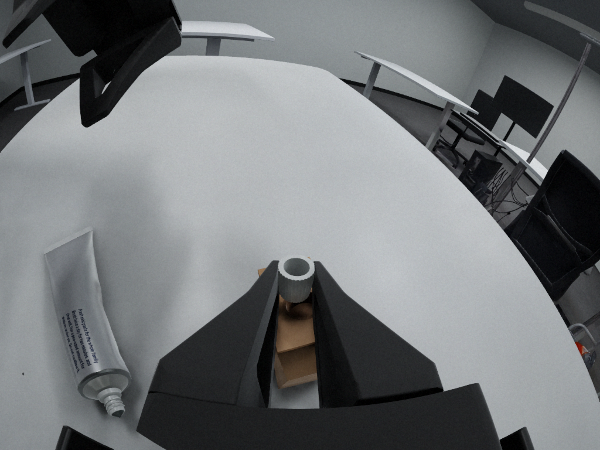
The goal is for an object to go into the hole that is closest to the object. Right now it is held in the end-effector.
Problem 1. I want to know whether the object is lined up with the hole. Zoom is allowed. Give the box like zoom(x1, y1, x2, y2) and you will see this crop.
zoom(250, 250, 350, 350)
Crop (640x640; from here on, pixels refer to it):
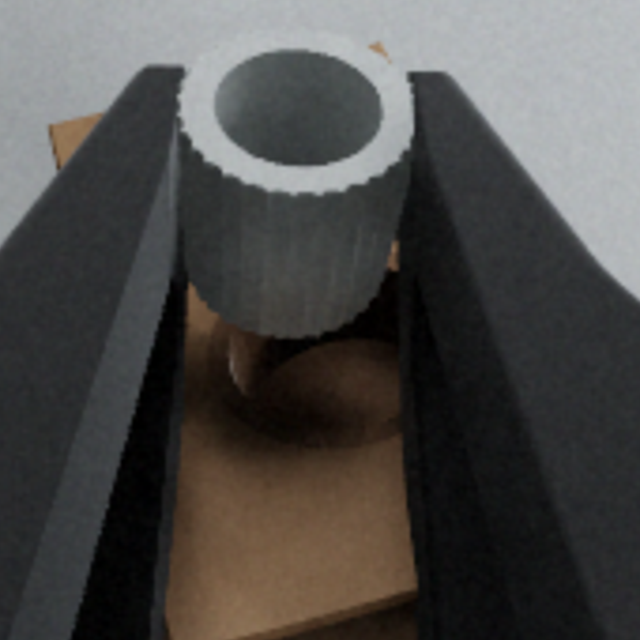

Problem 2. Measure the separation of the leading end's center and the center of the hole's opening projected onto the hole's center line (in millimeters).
9

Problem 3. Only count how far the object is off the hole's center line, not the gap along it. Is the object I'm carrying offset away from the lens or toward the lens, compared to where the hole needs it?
It's offset away from the lens.

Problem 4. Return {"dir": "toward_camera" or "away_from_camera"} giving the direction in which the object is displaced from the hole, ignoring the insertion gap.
{"dir": "away_from_camera"}

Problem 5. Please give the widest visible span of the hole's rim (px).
222

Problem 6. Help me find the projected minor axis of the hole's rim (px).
168

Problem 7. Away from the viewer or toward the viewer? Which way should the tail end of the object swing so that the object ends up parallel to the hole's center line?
away

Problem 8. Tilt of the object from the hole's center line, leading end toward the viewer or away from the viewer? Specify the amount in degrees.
3° away

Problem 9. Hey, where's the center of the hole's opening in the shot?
[338, 343]

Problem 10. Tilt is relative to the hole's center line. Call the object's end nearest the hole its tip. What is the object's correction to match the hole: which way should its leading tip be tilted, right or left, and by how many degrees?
Right, 10 degrees

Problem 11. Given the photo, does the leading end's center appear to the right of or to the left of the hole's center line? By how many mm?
3 mm left

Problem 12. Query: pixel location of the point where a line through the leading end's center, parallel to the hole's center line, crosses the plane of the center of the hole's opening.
[297, 342]

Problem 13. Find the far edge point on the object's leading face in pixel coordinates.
[273, 194]

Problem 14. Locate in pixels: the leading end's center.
[284, 267]

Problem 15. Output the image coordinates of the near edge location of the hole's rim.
[354, 429]

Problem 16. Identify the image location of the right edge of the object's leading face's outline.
[383, 262]

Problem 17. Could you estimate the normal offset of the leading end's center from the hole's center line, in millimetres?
3
